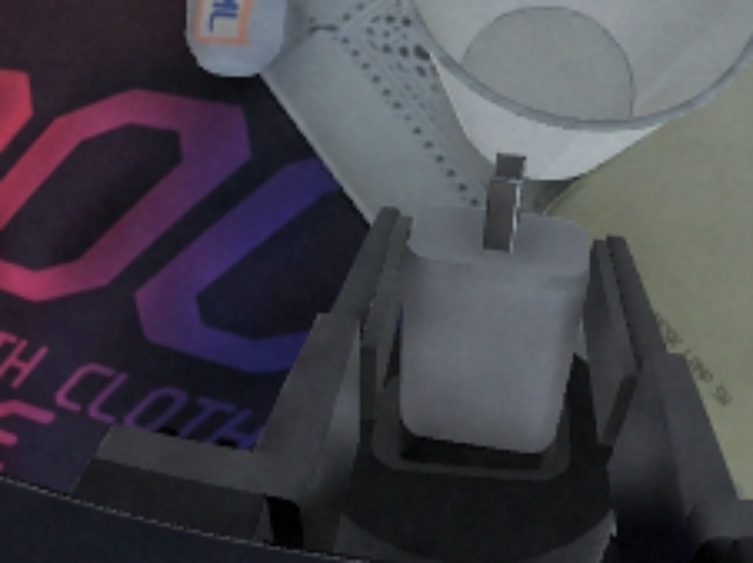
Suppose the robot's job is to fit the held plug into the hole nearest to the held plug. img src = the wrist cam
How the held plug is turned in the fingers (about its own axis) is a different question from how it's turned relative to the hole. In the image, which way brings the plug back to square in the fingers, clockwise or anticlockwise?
anticlockwise

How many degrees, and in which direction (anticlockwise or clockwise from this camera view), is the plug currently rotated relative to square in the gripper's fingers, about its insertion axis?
6°, clockwise

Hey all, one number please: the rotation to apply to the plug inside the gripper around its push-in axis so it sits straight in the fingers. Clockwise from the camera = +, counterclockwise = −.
-6°

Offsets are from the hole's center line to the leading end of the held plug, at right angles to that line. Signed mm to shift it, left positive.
1.8 mm

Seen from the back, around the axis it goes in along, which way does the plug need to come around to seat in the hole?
Counterclockwise

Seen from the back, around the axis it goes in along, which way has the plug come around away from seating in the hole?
Clockwise
